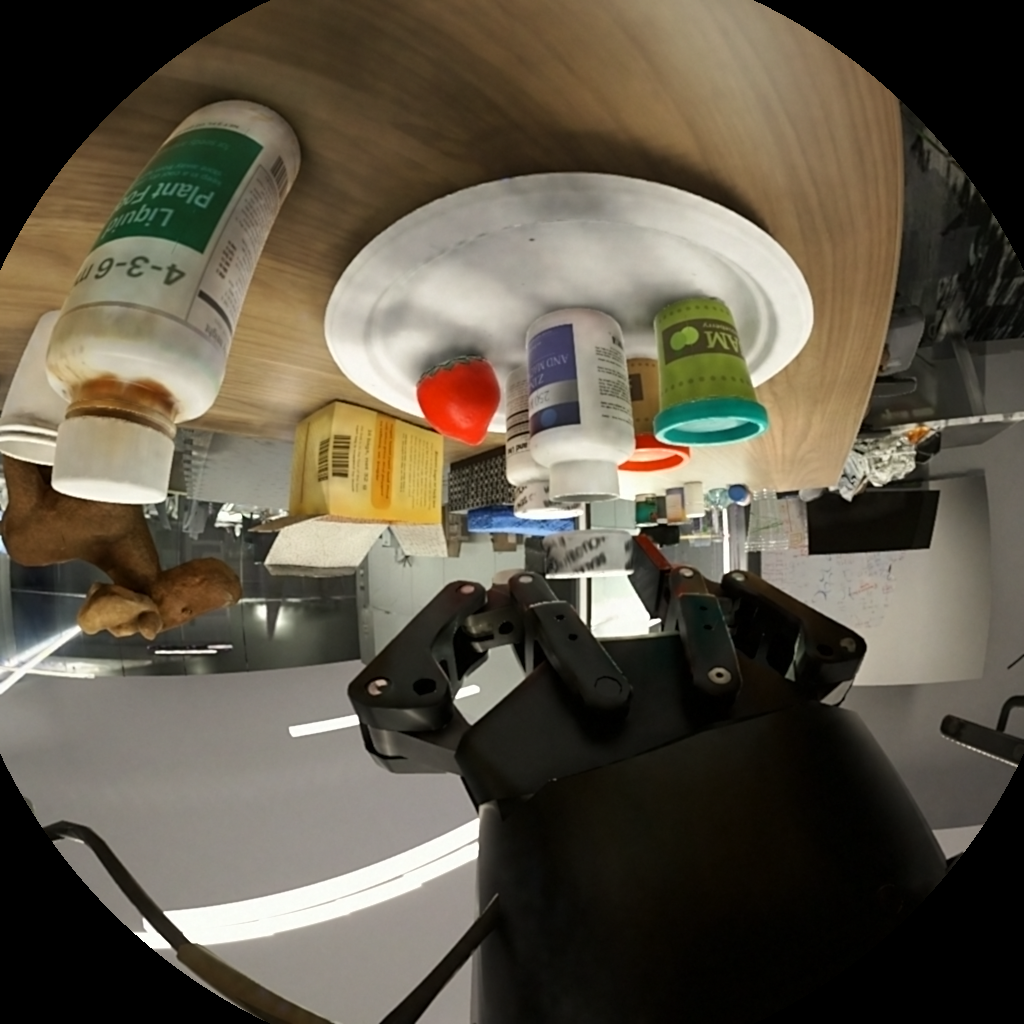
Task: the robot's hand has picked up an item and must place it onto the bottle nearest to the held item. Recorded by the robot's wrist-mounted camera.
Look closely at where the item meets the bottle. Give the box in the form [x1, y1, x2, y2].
[510, 470, 650, 610]
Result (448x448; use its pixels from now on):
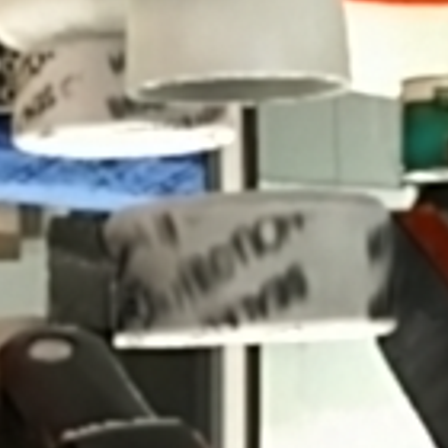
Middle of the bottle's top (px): (239, 91)
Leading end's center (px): (246, 207)
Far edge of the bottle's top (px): (240, 104)
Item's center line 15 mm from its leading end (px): (251, 319)
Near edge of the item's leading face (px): (246, 188)
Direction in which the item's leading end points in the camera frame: [-0.02, -0.98, 0.18]
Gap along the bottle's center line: 15.5 mm
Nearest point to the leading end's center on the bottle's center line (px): (243, 207)
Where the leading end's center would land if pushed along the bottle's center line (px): (243, 92)
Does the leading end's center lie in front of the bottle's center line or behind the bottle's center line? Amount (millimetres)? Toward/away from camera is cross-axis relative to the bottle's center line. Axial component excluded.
Unclear from this view: somewhere between 2.0 mm in front and 13.0 mm behind. I'd look again from closer, or from another side.
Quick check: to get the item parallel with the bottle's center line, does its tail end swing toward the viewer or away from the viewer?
Away
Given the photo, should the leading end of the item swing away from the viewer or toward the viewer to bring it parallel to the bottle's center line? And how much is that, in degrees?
Toward, 5°
